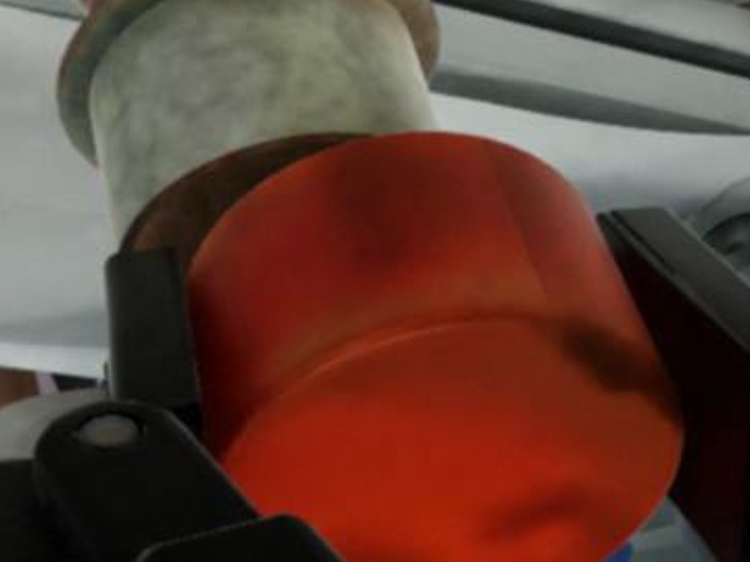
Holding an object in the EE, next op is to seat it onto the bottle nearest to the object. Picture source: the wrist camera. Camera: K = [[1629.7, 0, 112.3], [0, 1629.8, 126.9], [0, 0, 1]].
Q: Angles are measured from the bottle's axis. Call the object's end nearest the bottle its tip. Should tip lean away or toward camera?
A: toward
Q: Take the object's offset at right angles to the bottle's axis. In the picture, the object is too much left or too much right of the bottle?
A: Too much right
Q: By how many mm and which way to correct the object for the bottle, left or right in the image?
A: 8 mm left
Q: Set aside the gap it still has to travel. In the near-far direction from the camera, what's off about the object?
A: It's too near the camera.
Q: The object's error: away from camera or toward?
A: Toward the camera.
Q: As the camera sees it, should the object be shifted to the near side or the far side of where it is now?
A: the far side
